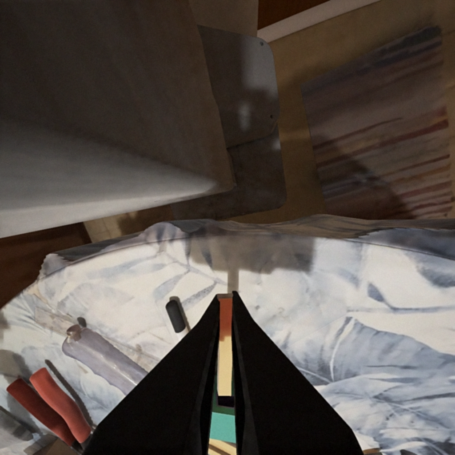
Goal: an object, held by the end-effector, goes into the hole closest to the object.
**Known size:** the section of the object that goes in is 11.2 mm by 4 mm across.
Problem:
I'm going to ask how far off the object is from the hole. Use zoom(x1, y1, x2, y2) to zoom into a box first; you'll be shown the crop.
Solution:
zoom(190, 330, 290, 430)
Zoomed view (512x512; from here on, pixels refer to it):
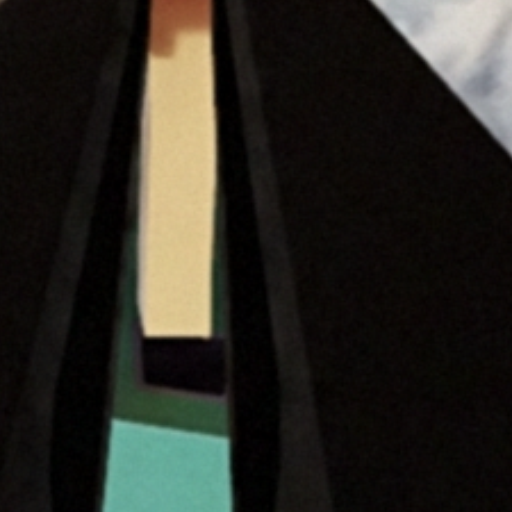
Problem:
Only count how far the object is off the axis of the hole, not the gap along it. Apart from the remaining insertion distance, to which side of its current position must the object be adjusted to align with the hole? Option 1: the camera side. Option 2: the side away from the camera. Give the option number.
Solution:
1
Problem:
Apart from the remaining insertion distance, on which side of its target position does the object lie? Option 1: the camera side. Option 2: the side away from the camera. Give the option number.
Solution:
2
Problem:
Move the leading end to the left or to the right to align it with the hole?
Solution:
right
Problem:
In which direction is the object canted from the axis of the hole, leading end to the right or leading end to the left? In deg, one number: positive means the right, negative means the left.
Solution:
0
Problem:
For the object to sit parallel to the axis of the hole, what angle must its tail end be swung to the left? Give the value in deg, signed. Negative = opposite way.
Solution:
0
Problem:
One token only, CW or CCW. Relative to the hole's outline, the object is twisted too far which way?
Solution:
CCW
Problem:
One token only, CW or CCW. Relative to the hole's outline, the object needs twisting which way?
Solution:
CW
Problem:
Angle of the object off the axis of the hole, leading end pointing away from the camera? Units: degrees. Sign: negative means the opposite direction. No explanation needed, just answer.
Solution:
5
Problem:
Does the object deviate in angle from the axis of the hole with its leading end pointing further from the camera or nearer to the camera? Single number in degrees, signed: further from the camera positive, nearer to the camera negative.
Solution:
5
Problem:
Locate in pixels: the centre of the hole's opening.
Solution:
(180,360)
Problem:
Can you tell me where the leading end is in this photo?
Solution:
(173,320)
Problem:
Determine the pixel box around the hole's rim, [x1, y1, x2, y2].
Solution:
[139, 326, 227, 396]
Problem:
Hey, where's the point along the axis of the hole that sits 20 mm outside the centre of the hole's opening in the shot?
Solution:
(180,263)
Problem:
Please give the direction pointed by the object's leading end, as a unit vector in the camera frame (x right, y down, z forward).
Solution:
[-0.01, 0.94, 0.33]
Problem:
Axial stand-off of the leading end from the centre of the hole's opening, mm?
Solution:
4.5 mm
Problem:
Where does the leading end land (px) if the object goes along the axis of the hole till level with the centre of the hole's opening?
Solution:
(173,341)
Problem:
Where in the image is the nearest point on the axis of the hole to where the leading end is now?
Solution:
(180,339)
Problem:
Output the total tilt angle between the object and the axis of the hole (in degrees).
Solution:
5°
